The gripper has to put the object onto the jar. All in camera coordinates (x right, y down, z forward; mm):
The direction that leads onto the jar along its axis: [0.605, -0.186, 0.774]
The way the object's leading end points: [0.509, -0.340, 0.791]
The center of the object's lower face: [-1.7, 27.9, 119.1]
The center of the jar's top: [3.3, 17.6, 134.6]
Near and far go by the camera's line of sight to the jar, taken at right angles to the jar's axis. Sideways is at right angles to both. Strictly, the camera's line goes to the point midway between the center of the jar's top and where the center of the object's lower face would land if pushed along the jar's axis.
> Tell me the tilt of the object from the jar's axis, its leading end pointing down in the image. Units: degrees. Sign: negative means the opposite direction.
-10
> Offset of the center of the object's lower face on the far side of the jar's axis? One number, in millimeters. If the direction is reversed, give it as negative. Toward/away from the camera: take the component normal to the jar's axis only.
-1.5
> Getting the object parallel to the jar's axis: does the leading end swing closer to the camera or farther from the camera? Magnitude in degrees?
0°
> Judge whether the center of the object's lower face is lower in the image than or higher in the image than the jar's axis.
Lower
